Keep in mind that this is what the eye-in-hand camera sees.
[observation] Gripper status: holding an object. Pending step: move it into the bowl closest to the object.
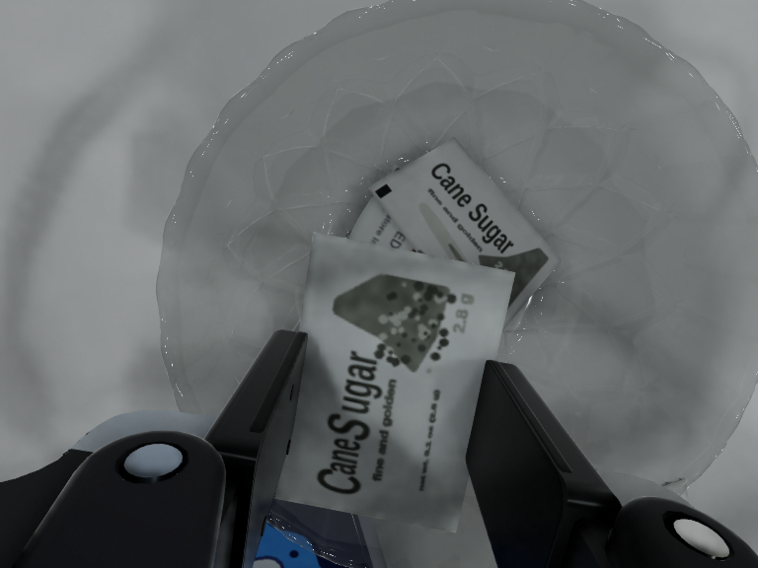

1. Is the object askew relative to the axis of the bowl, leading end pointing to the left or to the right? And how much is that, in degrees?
0.5° right

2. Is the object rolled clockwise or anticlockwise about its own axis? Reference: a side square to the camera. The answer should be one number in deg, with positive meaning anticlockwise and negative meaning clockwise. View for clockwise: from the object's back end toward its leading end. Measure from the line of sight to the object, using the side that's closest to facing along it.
-12.7

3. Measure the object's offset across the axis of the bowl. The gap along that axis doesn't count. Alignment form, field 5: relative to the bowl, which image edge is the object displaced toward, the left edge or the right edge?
Left edge

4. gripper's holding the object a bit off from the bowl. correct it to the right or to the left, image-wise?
to the right

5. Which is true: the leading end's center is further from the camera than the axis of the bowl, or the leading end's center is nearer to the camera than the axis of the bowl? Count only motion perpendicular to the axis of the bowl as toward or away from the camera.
Further

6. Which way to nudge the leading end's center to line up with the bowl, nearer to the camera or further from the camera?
Nearer

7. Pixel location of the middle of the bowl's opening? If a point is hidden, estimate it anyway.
[467, 329]

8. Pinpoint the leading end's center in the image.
[390, 392]

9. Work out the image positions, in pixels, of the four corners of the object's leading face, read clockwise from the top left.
[313, 231], [520, 267], [454, 530], [274, 502]

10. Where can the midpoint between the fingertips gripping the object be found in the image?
[388, 394]

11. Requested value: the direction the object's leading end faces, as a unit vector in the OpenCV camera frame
[0.00, -0.21, 0.98]

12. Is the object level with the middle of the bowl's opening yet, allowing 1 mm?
No

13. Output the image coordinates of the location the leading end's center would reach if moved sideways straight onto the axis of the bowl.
[472, 337]

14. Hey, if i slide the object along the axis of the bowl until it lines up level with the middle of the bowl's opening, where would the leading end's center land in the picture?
[389, 381]
